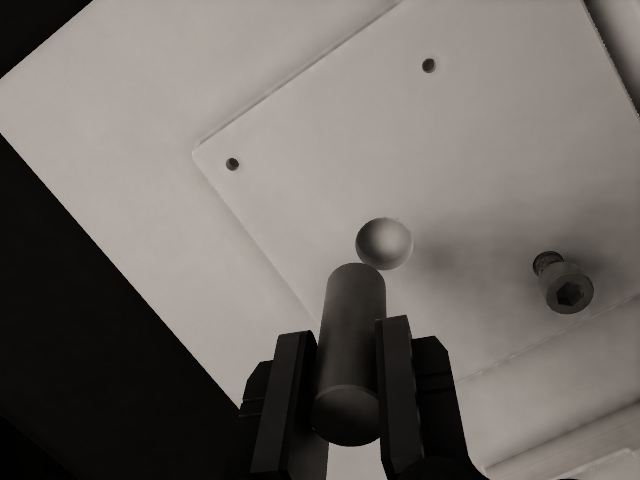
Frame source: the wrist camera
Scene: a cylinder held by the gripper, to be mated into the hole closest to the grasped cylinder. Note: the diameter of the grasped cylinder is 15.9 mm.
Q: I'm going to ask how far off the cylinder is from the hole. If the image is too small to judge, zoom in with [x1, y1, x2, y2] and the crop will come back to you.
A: [220, 130, 530, 440]
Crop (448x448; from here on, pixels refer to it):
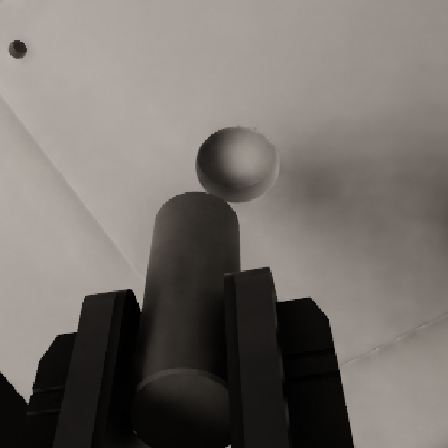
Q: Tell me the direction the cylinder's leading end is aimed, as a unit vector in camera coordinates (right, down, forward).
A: [0.09, -0.44, 0.89]
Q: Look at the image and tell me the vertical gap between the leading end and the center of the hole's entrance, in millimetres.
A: 22
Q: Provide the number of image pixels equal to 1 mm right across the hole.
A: 4.8
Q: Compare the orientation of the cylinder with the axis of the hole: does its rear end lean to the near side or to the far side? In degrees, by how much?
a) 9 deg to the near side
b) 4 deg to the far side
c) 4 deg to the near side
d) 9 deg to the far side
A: b
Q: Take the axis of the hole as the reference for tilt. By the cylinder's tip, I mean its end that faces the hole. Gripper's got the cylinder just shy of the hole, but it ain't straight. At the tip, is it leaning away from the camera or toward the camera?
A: Toward
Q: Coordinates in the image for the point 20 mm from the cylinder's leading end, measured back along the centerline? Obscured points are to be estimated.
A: (192, 290)
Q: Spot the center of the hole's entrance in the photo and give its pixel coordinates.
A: (237, 165)
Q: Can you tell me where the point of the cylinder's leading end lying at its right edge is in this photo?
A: (239, 226)
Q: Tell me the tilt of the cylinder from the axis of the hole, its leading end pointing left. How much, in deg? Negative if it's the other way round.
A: -1
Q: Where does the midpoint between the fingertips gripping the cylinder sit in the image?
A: (191, 356)
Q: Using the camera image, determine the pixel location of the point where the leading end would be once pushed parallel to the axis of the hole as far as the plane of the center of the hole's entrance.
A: (197, 180)
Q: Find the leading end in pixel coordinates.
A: (196, 227)
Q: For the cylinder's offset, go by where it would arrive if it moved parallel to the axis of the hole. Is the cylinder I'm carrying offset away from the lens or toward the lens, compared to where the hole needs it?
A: It's offset away from the lens.
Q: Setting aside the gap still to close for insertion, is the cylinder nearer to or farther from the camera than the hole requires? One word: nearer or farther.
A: farther
